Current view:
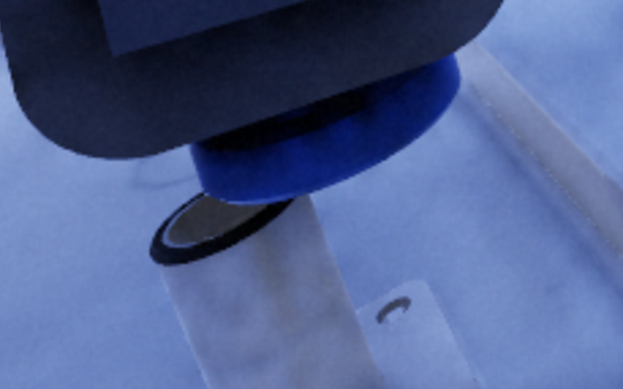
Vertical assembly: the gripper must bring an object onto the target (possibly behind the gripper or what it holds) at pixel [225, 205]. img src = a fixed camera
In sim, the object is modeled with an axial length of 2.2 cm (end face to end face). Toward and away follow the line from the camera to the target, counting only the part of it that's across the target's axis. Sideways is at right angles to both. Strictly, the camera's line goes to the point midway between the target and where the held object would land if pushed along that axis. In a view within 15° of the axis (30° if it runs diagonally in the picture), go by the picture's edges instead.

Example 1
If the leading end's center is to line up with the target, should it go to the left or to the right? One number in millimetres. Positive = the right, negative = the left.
-6.7
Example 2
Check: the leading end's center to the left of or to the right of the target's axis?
right
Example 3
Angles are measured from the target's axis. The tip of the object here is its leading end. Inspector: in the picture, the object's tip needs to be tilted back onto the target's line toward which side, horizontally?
Right
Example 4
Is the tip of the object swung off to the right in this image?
No.
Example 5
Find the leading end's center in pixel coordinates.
[339, 131]
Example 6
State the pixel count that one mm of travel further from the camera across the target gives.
6.8
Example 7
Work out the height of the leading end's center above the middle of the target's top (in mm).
2.0 mm
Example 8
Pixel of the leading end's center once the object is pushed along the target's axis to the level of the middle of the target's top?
[350, 161]
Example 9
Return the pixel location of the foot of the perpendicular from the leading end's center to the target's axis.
[213, 175]
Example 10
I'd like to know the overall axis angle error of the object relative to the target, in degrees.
3°
